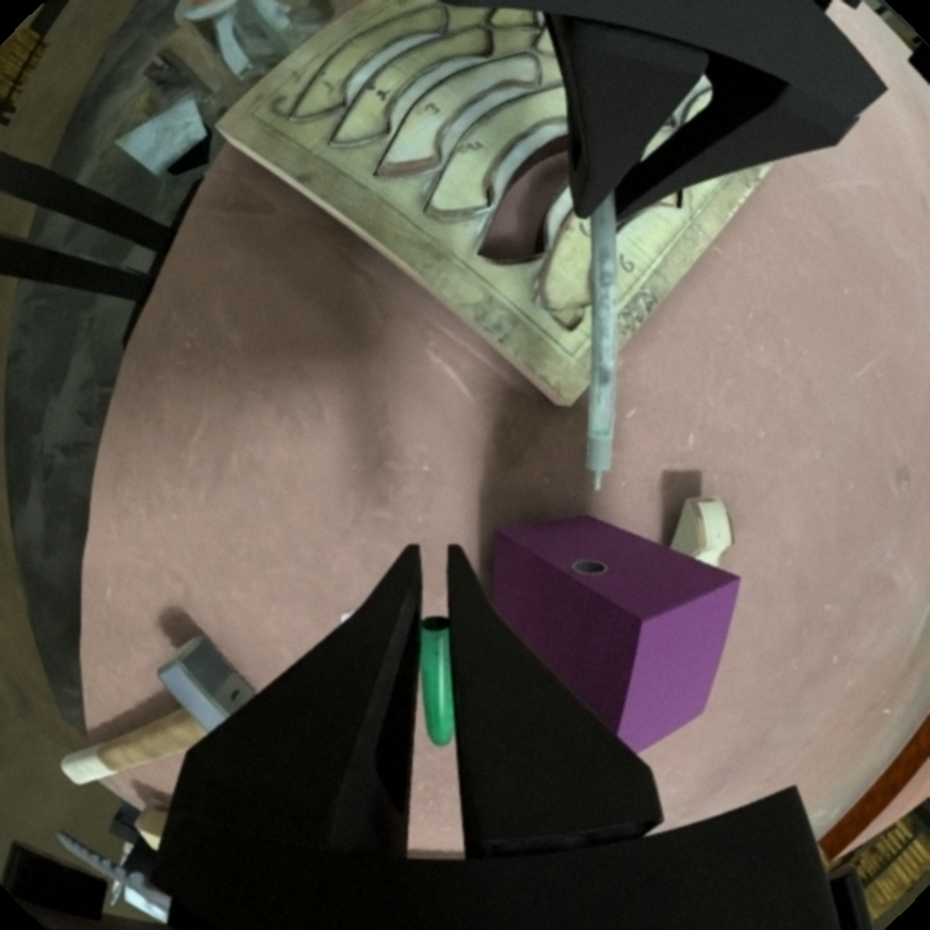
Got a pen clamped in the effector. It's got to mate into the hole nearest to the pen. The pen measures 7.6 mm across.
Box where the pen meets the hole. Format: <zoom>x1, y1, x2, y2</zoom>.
<zoom>400, 330, 680, 610</zoom>
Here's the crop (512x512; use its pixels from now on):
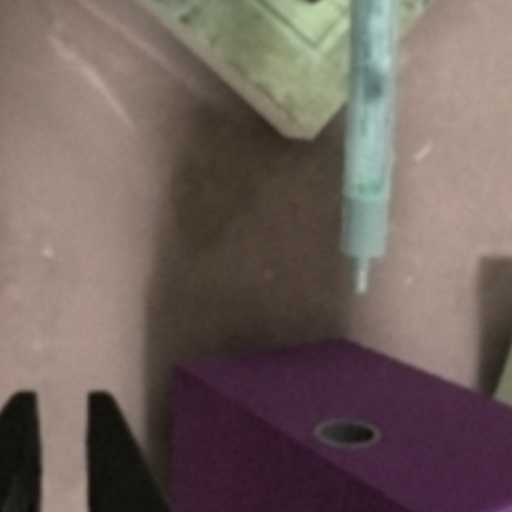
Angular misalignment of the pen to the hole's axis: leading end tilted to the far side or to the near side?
Far side
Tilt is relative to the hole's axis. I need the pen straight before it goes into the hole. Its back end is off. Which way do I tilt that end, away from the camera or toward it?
Away from the camera.
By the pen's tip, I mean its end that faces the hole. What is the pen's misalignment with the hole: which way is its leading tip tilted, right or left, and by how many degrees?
Left, 2 degrees
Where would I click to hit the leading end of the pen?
(359, 292)
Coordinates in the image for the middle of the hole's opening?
(347, 433)
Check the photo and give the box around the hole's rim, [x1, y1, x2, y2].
[320, 422, 374, 444]
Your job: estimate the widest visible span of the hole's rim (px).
55 px
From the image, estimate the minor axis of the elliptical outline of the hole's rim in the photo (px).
22 px
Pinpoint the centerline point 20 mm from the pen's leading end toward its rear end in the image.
(367, 174)
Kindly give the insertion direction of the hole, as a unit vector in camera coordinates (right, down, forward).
[0.01, 0.98, 0.17]
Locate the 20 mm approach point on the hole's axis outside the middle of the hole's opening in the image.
(356, 323)
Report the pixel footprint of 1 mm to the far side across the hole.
2.2
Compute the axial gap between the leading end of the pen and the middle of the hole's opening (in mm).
25.3 mm
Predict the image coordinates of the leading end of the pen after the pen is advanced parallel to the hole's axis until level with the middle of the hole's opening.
(348, 432)
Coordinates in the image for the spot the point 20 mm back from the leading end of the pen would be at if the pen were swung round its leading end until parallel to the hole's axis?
(364, 172)
